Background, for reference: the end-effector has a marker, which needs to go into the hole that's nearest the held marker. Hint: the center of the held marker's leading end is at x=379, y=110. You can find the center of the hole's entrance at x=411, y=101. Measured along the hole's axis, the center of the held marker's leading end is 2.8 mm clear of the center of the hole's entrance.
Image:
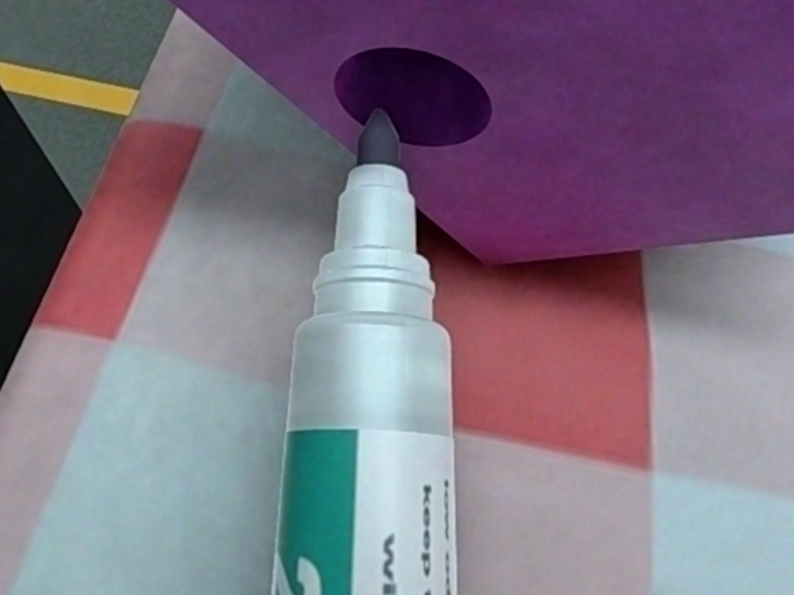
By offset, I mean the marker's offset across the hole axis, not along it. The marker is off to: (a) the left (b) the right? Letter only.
a
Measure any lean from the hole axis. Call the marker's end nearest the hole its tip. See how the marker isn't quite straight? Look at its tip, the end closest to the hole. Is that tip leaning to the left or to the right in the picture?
Left
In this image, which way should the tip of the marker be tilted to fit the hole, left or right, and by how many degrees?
Right, 12 degrees
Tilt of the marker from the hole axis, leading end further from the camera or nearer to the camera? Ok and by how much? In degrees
nearer, 5°
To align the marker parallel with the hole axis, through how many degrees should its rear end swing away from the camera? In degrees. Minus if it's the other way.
-5
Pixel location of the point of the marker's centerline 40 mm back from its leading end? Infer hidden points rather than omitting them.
x=367, y=482
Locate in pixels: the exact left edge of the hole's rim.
x=333, y=79
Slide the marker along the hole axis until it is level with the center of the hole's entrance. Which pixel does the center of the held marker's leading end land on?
x=384, y=93
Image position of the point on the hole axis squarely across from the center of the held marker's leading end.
x=406, y=118
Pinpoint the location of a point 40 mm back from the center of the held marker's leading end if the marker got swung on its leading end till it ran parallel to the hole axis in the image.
x=277, y=463
